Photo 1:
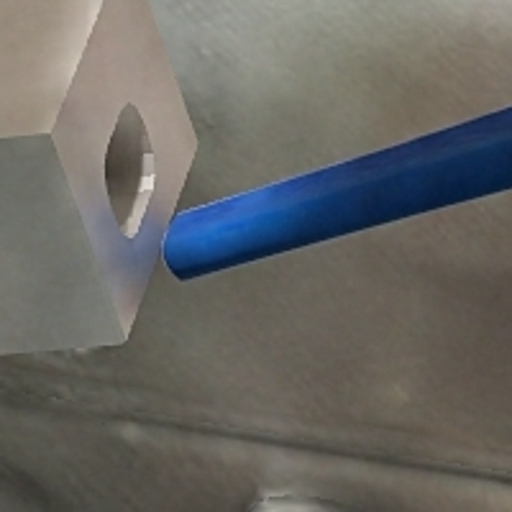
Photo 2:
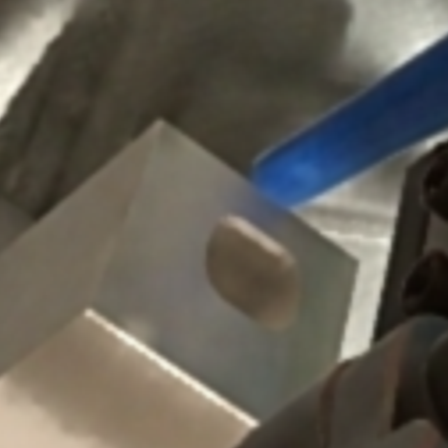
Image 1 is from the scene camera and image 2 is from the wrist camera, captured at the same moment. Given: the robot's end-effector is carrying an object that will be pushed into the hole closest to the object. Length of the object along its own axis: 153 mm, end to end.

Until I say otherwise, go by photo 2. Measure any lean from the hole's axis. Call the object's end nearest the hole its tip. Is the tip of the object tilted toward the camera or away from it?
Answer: away
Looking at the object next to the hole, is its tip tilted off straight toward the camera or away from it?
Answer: Its tip is tilted off away from the camera.
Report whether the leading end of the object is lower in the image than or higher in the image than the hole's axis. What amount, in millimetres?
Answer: Higher, 7.6 mm
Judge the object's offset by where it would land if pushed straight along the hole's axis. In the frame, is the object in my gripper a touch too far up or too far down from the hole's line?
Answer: up
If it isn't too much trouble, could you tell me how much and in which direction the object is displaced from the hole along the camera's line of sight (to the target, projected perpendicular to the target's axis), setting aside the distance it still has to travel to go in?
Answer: 10.1 mm away from the camera
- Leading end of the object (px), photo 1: (170,251)
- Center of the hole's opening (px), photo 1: (129,169)
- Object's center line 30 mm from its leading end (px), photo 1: (406,177)
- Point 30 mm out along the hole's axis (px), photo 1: (388,143)
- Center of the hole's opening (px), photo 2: (254,272)
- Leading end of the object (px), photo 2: (272,185)
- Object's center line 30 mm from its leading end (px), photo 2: (396,113)
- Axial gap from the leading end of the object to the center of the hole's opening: 0.6 mm
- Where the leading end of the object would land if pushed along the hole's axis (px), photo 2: (269,187)
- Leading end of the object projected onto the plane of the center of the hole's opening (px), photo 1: (164,251)
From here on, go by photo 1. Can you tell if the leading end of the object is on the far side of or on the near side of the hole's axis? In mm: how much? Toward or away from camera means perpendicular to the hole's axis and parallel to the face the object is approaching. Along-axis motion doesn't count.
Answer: Far side, 8.5 mm
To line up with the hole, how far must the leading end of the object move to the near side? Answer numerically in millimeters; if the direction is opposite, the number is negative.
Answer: 8.5
